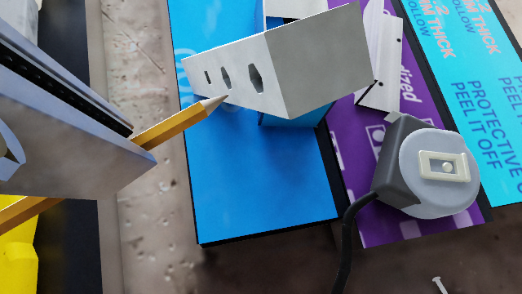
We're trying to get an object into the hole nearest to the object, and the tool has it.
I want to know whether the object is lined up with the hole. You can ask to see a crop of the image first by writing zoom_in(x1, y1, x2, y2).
zoom_in(140, 50, 250, 160)
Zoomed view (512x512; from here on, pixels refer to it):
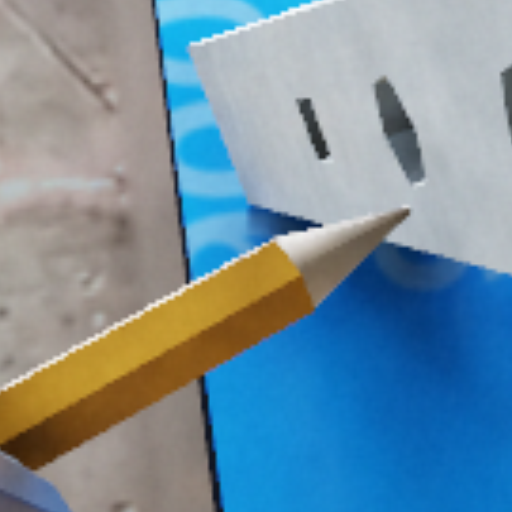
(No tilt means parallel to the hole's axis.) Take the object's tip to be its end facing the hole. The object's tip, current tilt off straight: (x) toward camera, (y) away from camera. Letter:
y
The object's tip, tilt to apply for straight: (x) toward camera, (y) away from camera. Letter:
x
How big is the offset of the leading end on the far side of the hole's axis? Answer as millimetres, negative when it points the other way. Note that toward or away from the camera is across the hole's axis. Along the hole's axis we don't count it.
0.2
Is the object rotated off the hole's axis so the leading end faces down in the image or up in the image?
Up
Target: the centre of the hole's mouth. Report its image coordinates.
(399, 132)
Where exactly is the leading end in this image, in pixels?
(409, 209)
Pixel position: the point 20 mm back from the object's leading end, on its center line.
(207, 323)
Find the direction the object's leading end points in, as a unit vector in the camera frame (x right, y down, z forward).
[0.80, -0.52, 0.31]
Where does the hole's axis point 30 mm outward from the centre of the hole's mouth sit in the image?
(58, 259)
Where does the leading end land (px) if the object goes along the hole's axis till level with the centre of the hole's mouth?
(426, 203)
